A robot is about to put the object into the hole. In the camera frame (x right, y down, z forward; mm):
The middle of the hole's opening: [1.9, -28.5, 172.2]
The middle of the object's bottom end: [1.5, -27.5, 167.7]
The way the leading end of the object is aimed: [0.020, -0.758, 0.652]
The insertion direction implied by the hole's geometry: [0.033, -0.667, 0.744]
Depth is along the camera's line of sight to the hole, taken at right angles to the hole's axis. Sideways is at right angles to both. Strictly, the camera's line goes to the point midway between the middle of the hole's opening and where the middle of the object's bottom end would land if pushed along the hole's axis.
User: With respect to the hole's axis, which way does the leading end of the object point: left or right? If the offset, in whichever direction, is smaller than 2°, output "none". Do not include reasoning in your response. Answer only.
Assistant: none

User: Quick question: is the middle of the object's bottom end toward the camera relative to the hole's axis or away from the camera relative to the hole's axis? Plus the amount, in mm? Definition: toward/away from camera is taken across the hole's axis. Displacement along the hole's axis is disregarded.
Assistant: Toward, 2.2 mm

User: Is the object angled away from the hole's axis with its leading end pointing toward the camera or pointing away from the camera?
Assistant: Toward
